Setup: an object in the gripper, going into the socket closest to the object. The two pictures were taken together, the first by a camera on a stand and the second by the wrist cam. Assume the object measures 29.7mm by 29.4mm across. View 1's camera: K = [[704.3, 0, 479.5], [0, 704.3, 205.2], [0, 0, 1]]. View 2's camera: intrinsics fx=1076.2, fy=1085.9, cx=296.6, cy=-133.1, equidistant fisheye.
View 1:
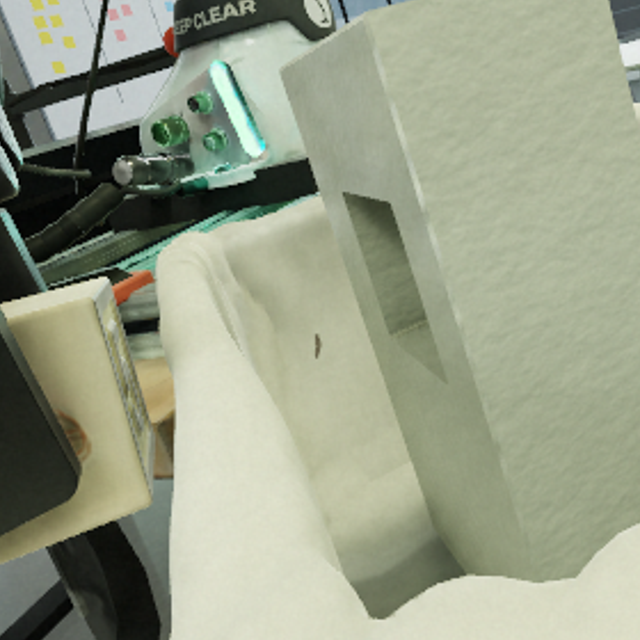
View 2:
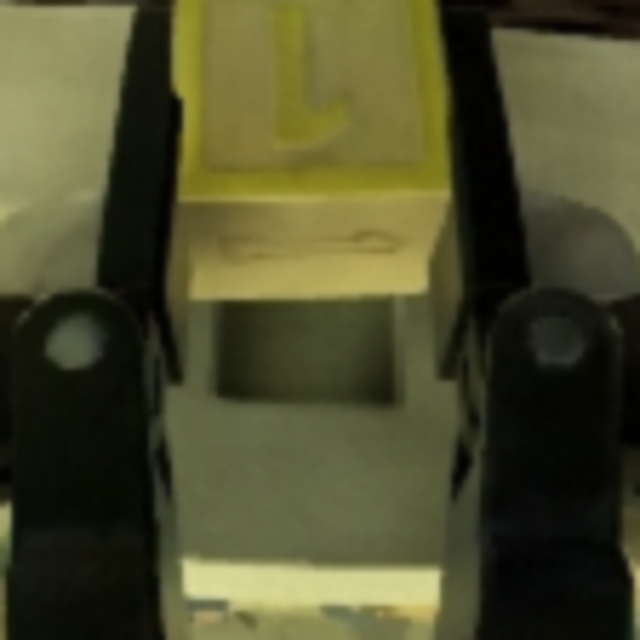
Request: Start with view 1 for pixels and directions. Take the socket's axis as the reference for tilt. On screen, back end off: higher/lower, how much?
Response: Higher, 5°
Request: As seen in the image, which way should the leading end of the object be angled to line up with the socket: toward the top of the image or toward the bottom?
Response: top
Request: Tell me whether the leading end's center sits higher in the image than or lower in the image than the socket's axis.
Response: Higher
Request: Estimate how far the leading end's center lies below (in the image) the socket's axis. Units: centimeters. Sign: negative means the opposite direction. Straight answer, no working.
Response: -0.12
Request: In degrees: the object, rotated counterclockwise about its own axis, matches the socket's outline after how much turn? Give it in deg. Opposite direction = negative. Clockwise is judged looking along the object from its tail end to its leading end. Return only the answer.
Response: -4
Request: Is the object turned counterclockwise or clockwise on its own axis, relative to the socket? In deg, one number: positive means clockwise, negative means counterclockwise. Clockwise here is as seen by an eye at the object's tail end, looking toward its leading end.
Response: -4
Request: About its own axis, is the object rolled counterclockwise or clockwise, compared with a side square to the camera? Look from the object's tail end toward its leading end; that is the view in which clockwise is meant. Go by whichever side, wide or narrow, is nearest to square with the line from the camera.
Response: Clockwise
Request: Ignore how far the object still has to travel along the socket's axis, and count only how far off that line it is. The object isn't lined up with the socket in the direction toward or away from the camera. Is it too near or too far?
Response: Too near
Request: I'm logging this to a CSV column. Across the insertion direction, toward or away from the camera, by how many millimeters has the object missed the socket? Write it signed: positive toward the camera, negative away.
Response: 2.4
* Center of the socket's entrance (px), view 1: [390, 280]
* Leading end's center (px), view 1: [129, 378]
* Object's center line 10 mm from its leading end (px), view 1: [54, 401]
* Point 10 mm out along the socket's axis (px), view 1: [337, 301]
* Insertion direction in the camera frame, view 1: [0.87, -0.33, 0.37]
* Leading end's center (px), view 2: [304, 192]
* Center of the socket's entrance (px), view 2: [309, 314]
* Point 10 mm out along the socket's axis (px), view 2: [311, 289]
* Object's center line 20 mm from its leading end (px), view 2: [307, 117]
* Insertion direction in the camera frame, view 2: [-0.02, 0.74, 0.68]
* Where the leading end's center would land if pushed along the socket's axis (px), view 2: [296, 324]
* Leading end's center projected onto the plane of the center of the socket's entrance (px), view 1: [390, 272]
